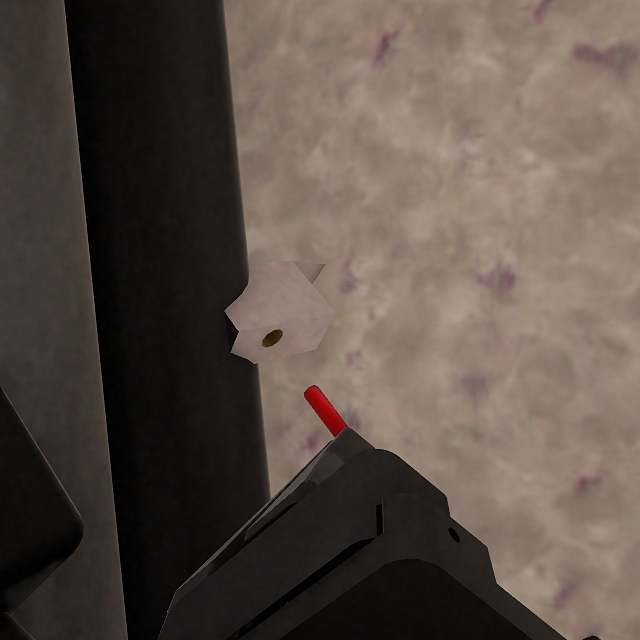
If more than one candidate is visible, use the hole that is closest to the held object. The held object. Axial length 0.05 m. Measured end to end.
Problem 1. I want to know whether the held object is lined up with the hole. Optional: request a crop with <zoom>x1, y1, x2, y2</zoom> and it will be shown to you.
<zoom>230, 310, 380, 460</zoom>
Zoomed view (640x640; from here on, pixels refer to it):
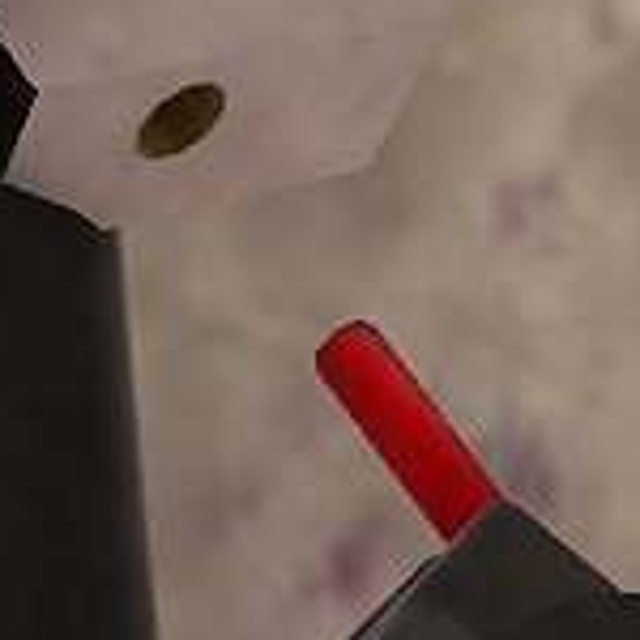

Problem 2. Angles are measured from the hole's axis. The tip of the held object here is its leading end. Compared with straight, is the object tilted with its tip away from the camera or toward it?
It's tilted with its tip toward the camera.

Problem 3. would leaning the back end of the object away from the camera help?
no

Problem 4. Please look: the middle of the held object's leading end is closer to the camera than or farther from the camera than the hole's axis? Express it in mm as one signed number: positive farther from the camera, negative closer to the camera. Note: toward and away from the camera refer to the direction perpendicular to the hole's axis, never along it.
3.0

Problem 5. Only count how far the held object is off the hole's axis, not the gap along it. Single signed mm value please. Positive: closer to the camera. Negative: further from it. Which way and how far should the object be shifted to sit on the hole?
3.0
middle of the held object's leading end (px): (333, 331)
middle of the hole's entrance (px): (181, 121)
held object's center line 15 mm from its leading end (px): (441, 475)
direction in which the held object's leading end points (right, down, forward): [-0.60, -0.78, 0.17]
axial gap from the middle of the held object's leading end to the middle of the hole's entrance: 23.7 mm
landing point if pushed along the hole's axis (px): (189, 136)
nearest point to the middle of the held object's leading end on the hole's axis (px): (327, 318)
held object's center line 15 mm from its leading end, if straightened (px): (434, 467)
